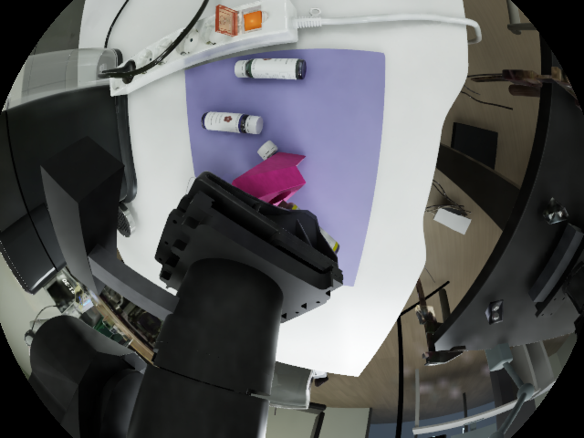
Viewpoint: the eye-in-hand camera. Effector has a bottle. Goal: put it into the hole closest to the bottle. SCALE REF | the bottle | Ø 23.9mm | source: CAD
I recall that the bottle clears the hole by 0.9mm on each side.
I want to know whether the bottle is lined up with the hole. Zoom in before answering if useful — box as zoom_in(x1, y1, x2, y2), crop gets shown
zoom_in(230, 140, 330, 240)
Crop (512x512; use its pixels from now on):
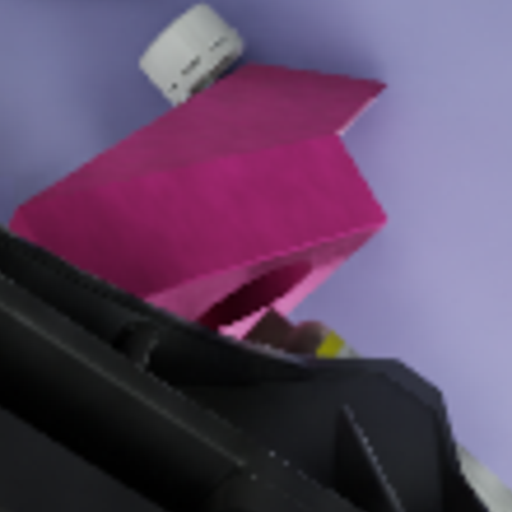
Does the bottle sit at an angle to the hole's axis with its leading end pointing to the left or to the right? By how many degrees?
20 degrees left
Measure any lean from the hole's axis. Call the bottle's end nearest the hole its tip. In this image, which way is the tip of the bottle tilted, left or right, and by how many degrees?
Left, 20 degrees
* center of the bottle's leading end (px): (242, 338)
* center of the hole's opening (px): (253, 298)
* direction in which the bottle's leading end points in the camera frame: [-0.75, -0.66, -0.11]
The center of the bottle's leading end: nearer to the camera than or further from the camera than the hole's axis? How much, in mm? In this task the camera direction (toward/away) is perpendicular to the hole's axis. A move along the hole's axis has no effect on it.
Hard to tell from this view: probably between 19.0 mm nearer and 2.0 mm nearer. I'd look again from closer, or from another side.
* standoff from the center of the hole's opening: 6.9 mm
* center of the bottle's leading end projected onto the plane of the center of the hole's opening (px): (224, 305)
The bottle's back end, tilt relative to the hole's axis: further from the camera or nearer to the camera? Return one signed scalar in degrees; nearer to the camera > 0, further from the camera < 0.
-13
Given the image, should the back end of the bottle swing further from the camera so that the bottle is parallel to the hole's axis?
no
